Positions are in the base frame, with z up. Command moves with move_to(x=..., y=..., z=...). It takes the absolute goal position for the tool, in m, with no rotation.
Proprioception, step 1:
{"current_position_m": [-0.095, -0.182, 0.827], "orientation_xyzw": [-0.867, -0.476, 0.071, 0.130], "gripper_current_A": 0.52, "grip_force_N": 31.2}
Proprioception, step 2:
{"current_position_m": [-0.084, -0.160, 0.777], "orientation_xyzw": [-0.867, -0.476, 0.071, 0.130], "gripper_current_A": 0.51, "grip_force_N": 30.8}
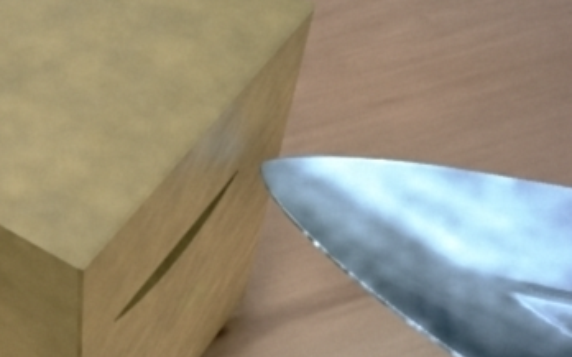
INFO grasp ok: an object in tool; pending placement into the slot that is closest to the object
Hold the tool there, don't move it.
move_to(x=-0.084, y=-0.160, z=0.777)
